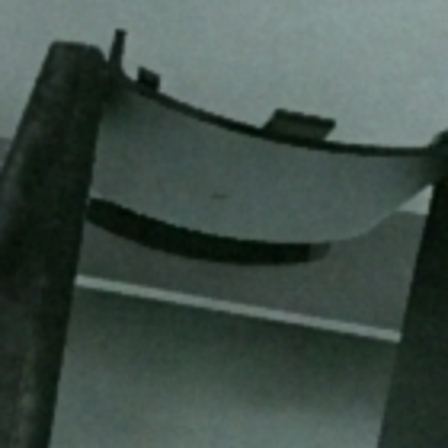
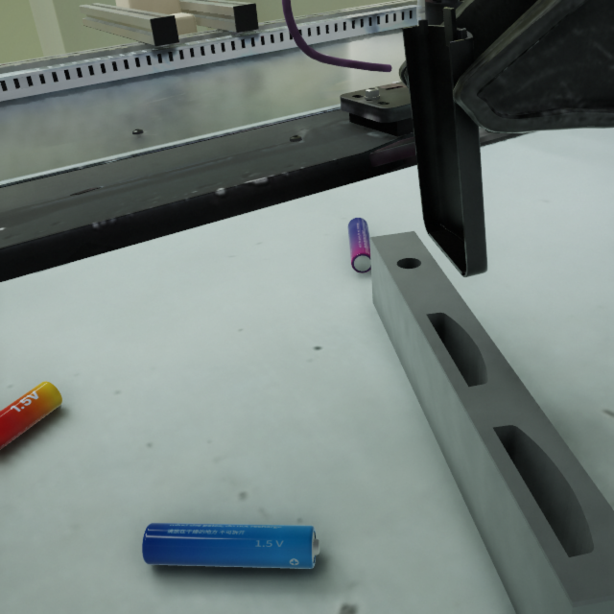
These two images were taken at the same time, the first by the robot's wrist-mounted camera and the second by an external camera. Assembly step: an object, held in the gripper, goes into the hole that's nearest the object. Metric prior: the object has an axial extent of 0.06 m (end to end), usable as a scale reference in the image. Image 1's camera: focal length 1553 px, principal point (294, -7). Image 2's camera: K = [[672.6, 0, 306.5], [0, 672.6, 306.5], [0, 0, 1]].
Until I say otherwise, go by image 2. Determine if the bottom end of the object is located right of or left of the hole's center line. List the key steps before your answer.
Bottom at (459, 251), hole at (460, 345)
Gap along the axis ≈ 29.9 mm
Pushed straight in, it lands at (457, 344)
Its miss has a component of 3.3 px left
Scale that way ≈ 3.54 px/mm
Offset = 3.3 / 3.54 = 0.9 mm
Answer: left
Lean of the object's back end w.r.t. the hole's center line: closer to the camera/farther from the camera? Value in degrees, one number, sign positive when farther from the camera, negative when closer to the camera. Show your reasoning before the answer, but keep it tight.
Bottom at (459, 251)
50 mm back along its center line: (442, 57)
If it were straight, that would be at (464, 55)
The difference has a component of 0.4 px farther from the camera
At about 0.8 px/mm, that's 0.4 / 0.8 = 0.5 mm
Its back end leans asin(0.5 / 50) = 1° that way, so its bottom points closer to the camera
Answer: 1
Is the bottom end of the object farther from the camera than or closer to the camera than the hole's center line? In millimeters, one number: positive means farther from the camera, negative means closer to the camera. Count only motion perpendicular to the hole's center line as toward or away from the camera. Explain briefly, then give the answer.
Bottom at (459, 251), hole at (460, 345)
Gap along the axis ≈ 29.9 mm
Pushed straight in, it lands at (457, 344)
Its miss has a component of 0.3 px farther from the camera
Scale that way ≈ 1.89 px/mm
Offset = 0.3 / 1.89 = 0.2 mm
Answer: 0.2
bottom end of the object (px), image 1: (223, 205)
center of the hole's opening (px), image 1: (203, 230)
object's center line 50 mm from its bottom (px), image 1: (290, 119)
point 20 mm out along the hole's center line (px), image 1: (213, 218)
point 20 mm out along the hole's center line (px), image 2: (461, 284)
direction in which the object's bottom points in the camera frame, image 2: [0.18, 0.87, 0.46]
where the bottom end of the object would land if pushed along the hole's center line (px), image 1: (207, 225)
